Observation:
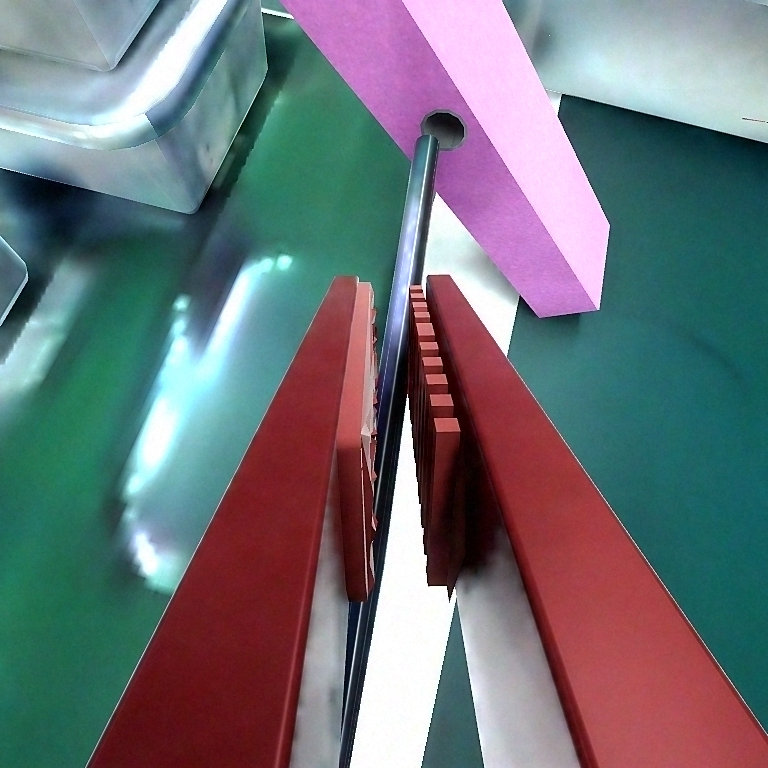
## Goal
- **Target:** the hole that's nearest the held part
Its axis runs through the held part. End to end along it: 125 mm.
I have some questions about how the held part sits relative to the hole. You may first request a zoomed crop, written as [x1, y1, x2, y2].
[350, 90, 500, 240]
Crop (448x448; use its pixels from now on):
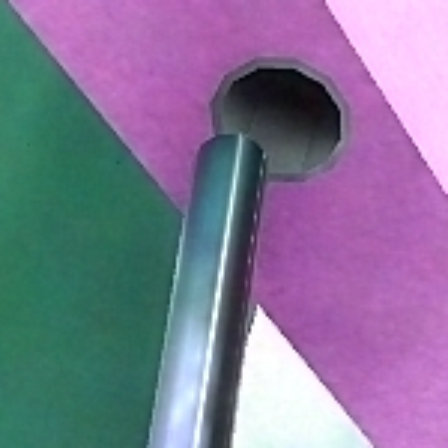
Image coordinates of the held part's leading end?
(232, 153)
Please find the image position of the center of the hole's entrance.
(280, 122)
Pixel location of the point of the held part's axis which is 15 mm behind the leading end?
(209, 314)
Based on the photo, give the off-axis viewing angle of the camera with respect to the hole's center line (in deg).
42.0
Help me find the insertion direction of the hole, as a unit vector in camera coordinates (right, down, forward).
[0.26, -0.92, 0.31]
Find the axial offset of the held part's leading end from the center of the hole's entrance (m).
0.0022
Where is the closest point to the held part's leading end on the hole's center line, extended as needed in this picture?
(274, 144)
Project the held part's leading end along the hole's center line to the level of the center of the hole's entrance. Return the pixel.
(239, 132)
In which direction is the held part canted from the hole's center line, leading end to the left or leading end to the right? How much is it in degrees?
6.6° left
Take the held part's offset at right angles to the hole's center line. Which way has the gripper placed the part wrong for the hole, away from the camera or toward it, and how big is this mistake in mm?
Away from the camera, 1.9 mm.
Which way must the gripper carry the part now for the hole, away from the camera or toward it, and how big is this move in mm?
Toward the camera, 1.9 mm.
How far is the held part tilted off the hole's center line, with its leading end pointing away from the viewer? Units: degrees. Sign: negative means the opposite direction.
1.5
